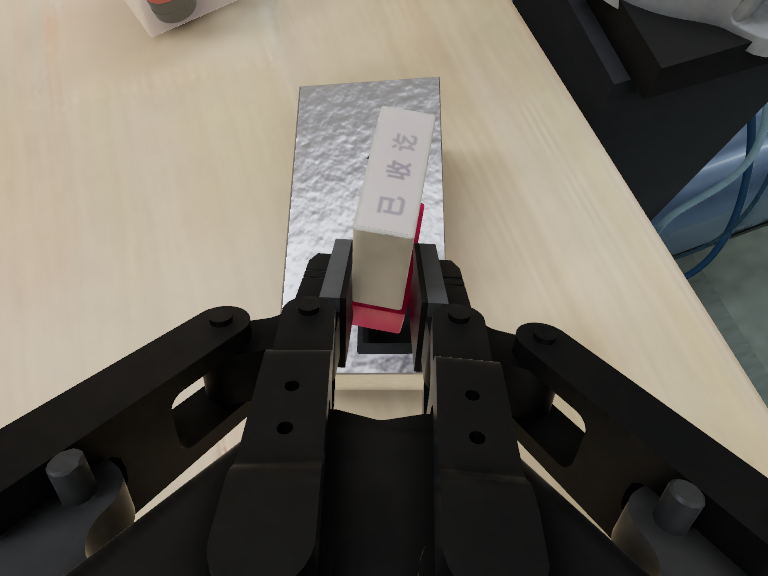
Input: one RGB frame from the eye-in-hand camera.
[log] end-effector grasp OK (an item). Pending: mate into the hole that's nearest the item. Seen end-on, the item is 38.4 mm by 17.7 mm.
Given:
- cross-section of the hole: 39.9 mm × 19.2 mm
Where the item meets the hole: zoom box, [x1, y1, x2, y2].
[240, 150, 530, 440]
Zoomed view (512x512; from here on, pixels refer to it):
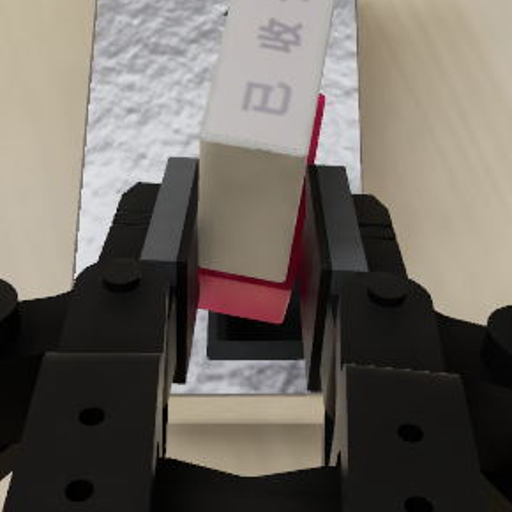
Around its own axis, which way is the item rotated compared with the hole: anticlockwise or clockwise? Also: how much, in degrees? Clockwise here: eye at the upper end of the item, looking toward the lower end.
Clockwise, 10°
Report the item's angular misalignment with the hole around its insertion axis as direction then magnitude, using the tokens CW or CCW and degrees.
CW 10
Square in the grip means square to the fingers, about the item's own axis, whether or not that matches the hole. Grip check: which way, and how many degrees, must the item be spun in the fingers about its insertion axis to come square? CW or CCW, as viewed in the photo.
CCW 8°
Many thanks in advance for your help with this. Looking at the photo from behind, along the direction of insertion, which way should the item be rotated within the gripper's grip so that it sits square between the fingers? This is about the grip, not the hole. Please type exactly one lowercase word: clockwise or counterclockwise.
counterclockwise
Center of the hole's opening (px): [261, 251]
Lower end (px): [255, 225]
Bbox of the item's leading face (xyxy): [191, 133, 313, 325]
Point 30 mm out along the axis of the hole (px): [245, 201]
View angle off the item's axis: 22°
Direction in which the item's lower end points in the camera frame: [-0.04, 0.35, 0.94]
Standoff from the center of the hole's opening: 16.7 mm
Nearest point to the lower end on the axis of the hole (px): [253, 225]
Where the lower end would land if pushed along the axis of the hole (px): [263, 250]
